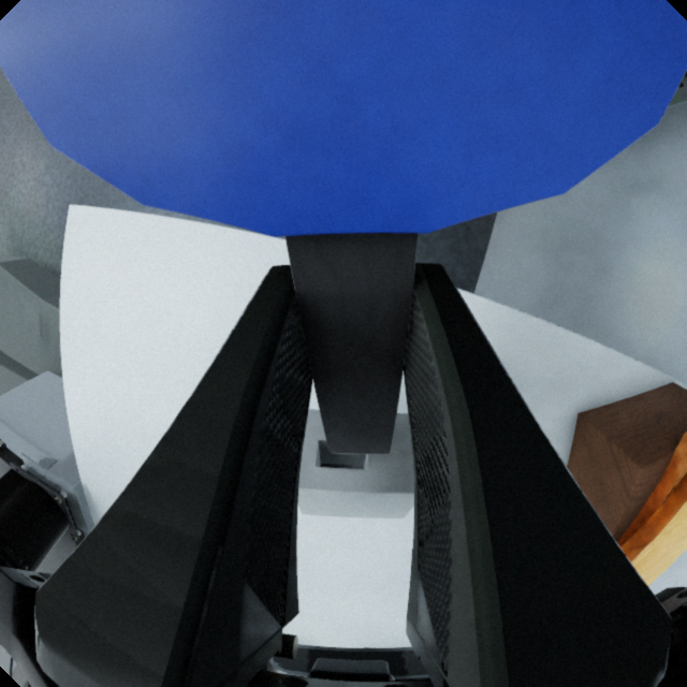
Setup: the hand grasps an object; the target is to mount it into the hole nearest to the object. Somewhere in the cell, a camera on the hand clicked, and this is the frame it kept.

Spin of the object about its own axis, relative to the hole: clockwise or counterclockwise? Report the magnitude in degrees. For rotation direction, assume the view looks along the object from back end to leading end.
counterclockwise, 0.1°

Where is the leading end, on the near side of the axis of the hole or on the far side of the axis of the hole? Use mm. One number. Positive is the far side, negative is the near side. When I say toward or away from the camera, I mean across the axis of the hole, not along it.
-5

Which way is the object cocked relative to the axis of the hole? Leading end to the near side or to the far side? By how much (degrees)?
far side, 0.9°

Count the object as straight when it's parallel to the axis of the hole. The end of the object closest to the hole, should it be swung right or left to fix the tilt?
It should be swung left.
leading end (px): (360, 448)
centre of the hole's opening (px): (342, 454)
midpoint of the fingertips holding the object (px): (356, 303)
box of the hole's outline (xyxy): [315, 440, 368, 469]
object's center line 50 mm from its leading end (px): (357, 354)
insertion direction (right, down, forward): [-0.02, 0.69, 0.72]
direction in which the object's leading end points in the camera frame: [0.06, 0.68, 0.73]
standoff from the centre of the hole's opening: 18 mm
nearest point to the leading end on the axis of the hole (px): (343, 434)
